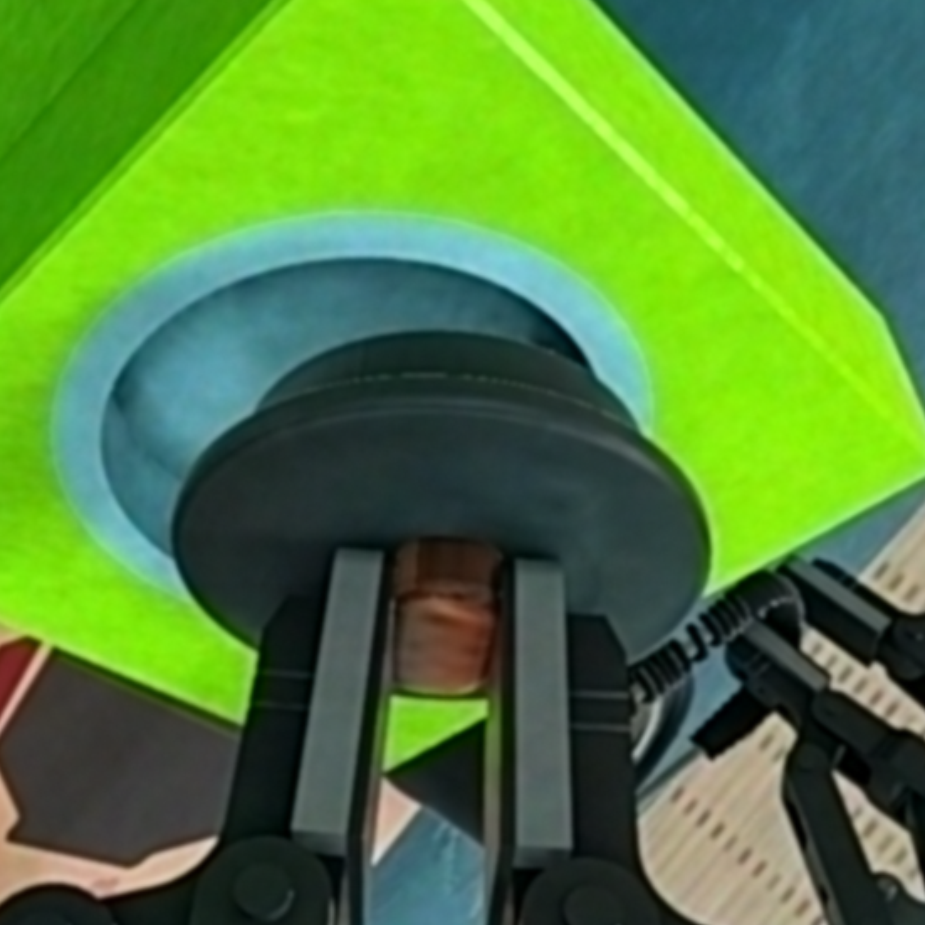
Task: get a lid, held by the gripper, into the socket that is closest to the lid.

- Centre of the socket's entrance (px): (356, 458)
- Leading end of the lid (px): (443, 469)
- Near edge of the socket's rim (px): (328, 258)
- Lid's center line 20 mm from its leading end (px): (435, 608)
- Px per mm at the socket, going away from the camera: 5.4
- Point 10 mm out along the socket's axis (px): (360, 519)
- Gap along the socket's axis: 5.0 mm
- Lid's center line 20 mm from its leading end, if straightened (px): (460, 601)
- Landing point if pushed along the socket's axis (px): (440, 439)
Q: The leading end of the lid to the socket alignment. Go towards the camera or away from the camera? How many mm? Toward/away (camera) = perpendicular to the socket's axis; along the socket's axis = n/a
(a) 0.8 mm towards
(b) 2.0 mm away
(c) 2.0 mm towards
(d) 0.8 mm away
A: b
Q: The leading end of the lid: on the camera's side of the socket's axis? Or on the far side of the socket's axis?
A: Camera's side
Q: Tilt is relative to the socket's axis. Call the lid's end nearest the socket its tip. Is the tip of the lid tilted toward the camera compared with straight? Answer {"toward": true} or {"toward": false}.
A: {"toward": true}
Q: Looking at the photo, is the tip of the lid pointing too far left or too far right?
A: It's pointing too far right.
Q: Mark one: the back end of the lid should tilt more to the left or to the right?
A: right
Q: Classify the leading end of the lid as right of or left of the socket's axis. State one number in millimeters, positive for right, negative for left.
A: 10.7
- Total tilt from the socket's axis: 9 deg
